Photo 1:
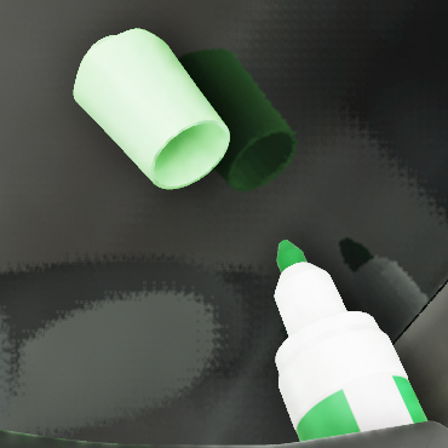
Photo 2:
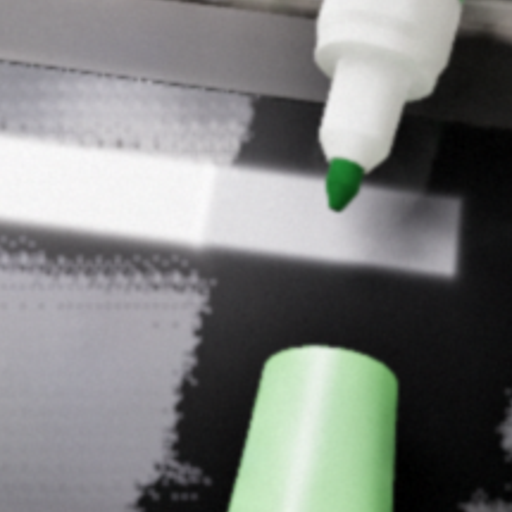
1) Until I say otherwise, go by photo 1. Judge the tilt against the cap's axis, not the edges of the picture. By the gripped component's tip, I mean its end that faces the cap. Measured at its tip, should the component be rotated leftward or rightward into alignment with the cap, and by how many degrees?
Leftward, 14°

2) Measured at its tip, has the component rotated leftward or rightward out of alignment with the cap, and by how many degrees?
Rightward, 14°

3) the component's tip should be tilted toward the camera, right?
yes

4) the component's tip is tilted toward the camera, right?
no

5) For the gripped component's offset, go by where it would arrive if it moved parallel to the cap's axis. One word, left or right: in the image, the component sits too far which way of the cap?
right

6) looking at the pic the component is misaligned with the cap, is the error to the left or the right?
to the right

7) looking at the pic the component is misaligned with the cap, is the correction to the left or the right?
to the left
